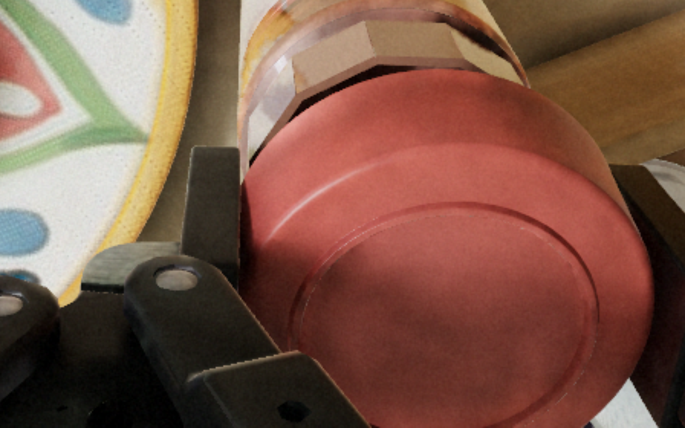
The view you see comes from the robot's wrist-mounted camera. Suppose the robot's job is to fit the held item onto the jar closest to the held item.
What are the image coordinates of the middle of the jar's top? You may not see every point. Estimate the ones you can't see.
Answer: [404, 203]
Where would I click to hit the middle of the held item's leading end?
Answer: [421, 243]
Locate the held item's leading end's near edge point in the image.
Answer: [370, 77]
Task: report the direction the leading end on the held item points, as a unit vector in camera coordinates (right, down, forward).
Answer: [0.01, -0.48, 0.88]
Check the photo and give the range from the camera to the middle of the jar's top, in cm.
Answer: 17.1 cm
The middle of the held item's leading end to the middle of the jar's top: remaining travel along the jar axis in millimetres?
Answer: 12 mm
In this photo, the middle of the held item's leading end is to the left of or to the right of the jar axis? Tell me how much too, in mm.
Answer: 1 mm right
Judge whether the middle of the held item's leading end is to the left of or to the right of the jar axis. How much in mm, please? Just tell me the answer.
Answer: 1 mm right
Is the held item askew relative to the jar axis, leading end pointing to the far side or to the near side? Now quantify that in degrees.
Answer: 4° to the near side
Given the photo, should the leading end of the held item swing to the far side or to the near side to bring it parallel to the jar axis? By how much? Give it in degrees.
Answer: 4° to the far side
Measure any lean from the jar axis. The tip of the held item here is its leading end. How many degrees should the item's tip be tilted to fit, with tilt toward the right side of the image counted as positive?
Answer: -2°
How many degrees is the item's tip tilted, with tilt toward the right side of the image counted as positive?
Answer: 2°
